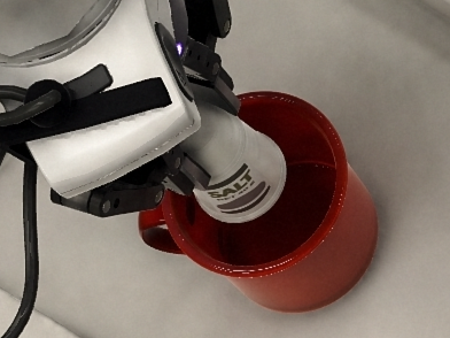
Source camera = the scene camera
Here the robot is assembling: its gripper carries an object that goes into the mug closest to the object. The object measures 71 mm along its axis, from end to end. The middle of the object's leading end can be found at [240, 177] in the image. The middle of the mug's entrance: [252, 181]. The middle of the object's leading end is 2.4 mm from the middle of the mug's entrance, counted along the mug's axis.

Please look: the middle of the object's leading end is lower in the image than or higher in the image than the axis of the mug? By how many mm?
2 mm higher

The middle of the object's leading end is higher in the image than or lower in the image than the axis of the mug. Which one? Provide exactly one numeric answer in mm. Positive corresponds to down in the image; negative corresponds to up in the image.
-2

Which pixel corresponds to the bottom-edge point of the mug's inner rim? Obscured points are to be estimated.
[253, 265]

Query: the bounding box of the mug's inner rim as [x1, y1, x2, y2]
[169, 99, 336, 265]

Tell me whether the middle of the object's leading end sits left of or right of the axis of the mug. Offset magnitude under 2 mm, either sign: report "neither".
Left

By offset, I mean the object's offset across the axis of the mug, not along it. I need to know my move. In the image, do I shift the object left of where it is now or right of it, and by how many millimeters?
Right of it, 5 mm

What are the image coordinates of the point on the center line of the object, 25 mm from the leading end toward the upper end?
[222, 159]

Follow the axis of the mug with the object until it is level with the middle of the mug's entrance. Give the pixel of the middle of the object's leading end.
[241, 178]

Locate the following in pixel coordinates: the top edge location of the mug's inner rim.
[252, 99]
